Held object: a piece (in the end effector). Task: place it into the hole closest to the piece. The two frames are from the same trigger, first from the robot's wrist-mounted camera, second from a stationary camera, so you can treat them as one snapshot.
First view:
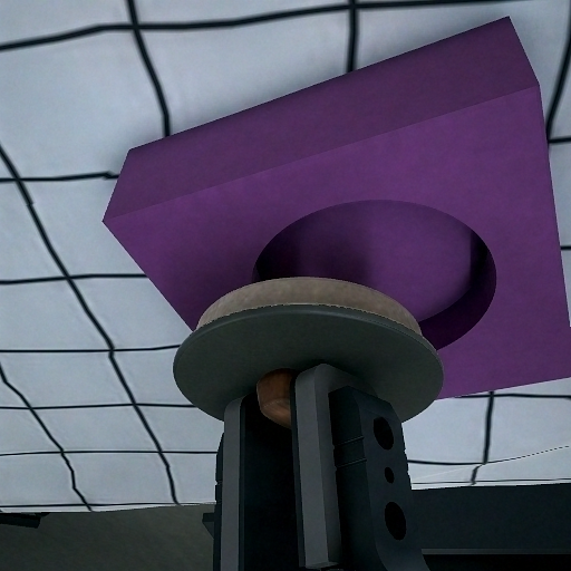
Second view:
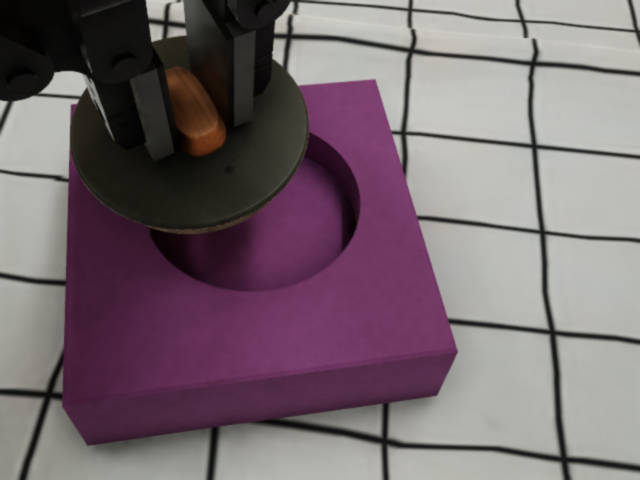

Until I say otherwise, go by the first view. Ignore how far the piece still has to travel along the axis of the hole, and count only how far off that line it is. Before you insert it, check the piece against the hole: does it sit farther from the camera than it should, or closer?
Closer
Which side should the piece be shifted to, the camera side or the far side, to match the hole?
The far side, 1.3 mm.
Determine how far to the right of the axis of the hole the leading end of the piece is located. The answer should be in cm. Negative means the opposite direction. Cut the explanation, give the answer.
-1.55
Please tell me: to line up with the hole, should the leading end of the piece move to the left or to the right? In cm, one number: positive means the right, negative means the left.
1.55
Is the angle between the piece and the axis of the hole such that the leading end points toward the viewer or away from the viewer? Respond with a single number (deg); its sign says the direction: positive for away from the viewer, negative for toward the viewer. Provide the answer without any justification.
-6
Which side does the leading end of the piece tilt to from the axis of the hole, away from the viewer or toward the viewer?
Toward
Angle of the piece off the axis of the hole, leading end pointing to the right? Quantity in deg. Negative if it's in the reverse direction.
0
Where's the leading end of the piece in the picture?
[308, 341]
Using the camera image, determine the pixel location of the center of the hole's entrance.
[371, 293]
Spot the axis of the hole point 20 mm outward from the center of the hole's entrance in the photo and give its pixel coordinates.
[374, 358]
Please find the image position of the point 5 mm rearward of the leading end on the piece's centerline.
[307, 360]
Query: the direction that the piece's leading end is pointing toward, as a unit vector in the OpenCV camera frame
[0.05, -0.81, 0.59]
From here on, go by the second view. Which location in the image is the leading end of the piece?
[195, 149]
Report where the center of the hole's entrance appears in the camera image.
[253, 198]
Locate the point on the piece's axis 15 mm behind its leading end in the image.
[188, 114]
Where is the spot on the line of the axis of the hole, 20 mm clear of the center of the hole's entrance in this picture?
[251, 151]
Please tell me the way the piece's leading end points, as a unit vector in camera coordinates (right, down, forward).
[-0.03, 0.47, 0.88]
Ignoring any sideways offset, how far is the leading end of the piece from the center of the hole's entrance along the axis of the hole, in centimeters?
1.61 cm
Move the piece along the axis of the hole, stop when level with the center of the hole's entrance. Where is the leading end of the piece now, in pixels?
[201, 186]
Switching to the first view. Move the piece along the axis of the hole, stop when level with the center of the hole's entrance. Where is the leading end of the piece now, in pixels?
[309, 291]
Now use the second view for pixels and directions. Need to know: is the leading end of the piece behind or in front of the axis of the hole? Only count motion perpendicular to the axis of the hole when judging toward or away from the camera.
Behind
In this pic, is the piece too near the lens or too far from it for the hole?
Too far
